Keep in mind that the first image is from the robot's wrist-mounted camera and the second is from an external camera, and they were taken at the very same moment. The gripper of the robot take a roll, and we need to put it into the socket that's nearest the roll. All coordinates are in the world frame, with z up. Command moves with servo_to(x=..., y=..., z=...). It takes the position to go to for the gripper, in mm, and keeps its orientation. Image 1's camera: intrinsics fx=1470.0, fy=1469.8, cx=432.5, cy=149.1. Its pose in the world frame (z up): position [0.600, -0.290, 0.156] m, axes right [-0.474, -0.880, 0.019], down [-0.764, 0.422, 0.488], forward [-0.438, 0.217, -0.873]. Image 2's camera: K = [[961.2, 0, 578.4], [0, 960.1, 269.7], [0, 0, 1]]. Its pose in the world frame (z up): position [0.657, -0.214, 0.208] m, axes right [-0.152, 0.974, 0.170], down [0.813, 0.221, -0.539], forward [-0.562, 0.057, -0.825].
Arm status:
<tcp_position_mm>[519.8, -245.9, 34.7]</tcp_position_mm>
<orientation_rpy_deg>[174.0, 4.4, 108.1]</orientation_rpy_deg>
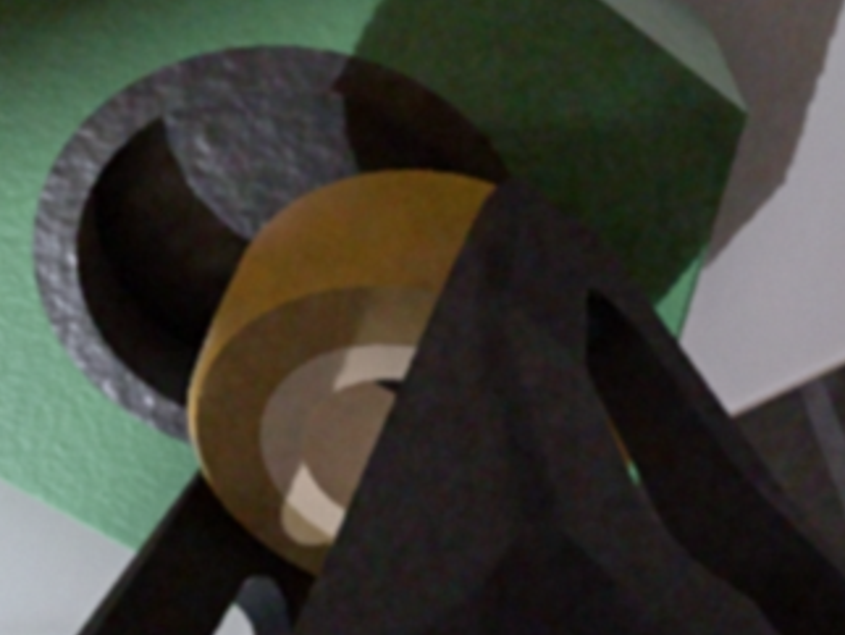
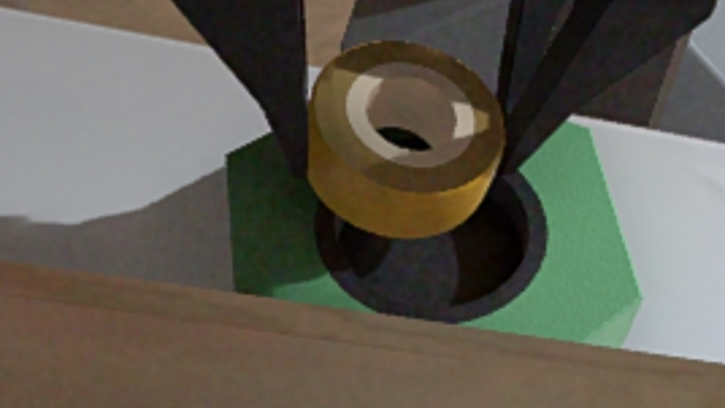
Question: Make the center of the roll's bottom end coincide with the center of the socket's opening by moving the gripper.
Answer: servo_to(x=531.0, y=-234.1, z=29.0)
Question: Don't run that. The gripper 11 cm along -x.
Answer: servo_to(x=409.8, y=-245.9, z=34.7)
